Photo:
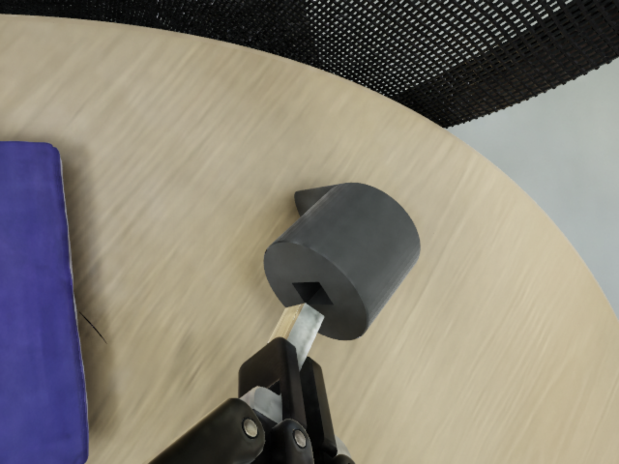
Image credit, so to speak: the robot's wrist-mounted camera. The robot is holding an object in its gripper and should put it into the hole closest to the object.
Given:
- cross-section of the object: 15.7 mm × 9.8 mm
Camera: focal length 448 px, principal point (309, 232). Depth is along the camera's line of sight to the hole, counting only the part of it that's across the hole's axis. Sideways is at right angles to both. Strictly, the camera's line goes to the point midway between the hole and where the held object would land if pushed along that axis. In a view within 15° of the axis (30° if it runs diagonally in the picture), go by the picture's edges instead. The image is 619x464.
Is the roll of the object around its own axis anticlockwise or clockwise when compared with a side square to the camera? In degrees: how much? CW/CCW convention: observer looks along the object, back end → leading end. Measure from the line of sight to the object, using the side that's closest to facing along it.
clockwise, 24°
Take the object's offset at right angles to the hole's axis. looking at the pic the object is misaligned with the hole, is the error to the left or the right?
to the right
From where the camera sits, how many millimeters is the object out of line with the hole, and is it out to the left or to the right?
3 mm, to the right
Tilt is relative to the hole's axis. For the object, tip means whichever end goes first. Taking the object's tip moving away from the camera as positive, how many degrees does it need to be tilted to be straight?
6°
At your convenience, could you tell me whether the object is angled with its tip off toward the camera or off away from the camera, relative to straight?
Toward
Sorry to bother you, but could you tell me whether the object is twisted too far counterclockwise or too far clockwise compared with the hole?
Counterclockwise
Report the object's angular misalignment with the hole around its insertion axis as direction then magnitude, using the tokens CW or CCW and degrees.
CCW 12
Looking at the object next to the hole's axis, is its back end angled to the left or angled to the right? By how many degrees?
right, 15°
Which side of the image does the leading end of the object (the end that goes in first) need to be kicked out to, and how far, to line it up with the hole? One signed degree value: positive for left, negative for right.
-15°
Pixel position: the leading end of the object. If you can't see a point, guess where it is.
(304, 311)
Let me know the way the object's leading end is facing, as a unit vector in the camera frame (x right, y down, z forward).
[0.40, -0.76, 0.51]
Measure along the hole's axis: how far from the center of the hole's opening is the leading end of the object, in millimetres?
8 mm
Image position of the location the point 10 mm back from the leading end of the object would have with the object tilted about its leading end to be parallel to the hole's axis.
(289, 328)
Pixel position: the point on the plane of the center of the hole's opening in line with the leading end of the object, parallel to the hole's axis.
(316, 297)
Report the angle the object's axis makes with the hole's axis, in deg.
16°
